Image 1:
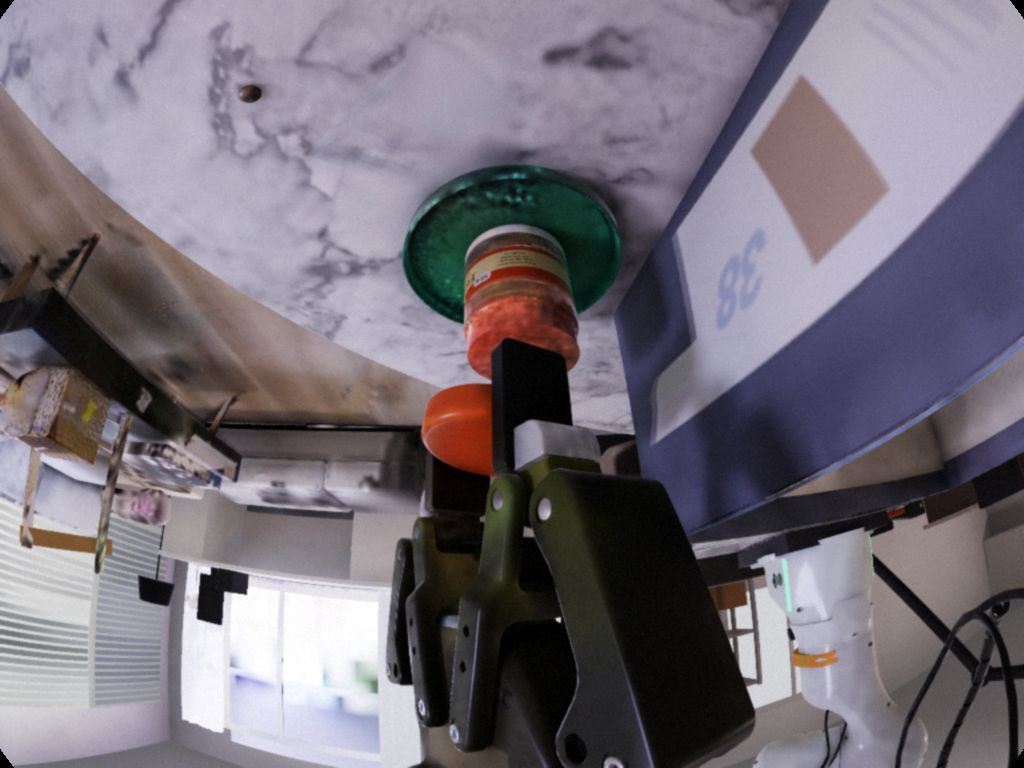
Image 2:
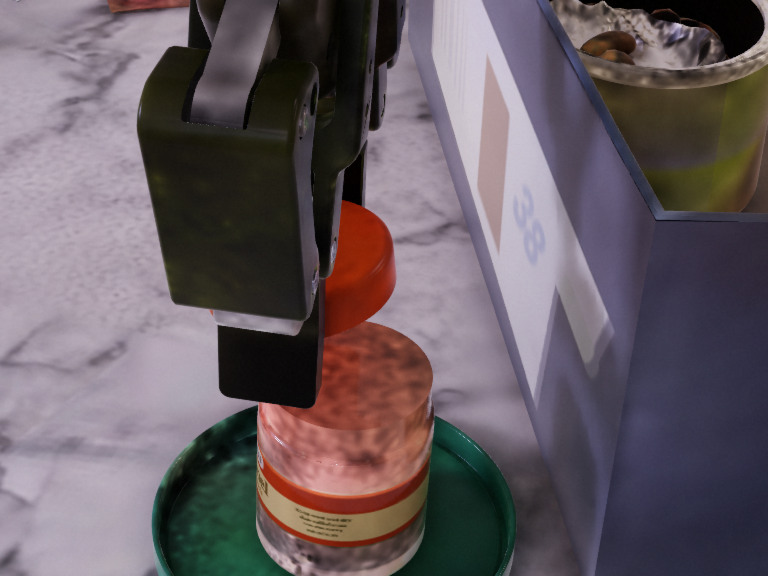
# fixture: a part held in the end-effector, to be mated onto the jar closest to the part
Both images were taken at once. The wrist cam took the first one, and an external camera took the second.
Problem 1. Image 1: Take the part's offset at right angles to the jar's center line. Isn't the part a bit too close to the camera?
Yes
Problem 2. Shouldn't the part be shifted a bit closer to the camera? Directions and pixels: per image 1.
No
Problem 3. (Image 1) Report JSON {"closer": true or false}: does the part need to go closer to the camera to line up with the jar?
{"closer": false}
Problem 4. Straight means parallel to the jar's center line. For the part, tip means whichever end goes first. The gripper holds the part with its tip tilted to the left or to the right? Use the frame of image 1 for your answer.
The tip is tilted to the right.
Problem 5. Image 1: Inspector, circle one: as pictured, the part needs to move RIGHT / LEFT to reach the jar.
Right
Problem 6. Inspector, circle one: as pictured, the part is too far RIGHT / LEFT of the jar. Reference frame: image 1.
Left
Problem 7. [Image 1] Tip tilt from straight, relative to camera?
5° away from the camera.
